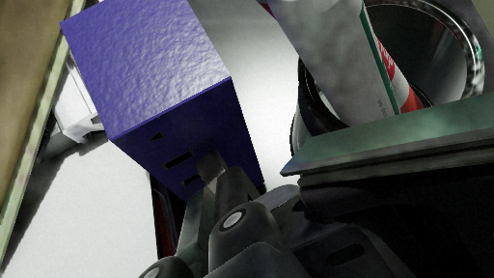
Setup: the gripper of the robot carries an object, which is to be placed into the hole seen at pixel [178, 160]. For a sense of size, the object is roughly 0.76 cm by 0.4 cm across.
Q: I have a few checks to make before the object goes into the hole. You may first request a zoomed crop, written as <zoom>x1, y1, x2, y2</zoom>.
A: <zoom>140, 90, 250, 200</zoom>
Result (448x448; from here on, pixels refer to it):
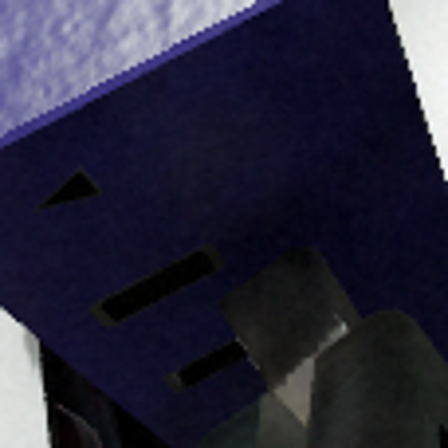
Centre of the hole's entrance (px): [158, 286]
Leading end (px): [265, 272]
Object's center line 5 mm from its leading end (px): [301, 331]
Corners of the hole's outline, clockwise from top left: [97, 304], [201, 249], [217, 269], [116, 322]
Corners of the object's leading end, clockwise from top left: [213, 302], [294, 242], [316, 242], [237, 301]
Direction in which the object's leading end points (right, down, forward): [-0.53, -0.82, 0.20]
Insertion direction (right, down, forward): [-0.46, -0.82, 0.35]
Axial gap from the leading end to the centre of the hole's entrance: 3.2 mm
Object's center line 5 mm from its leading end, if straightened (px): [295, 331]
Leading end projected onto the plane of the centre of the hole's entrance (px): [246, 235]

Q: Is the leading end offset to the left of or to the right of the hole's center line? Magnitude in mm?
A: 7.2 mm right

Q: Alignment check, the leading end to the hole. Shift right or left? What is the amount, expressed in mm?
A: 7.2 mm left

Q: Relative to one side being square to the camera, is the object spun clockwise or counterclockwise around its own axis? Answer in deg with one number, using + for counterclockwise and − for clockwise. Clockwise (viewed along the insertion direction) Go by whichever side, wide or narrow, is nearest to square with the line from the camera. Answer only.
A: +21

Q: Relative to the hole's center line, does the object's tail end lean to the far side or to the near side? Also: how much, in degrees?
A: 8 degrees to the far side

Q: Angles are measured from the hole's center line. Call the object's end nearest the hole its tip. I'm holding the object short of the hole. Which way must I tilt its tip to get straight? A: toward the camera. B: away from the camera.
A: B

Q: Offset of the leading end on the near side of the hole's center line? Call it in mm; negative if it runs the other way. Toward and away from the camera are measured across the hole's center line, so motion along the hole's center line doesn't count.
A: +1.3

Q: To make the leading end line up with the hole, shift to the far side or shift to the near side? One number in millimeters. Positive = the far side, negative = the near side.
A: +1.3

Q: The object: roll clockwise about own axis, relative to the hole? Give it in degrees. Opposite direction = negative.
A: -20

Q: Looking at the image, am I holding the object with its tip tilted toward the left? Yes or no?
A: Yes

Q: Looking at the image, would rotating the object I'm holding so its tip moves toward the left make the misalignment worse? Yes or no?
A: Yes
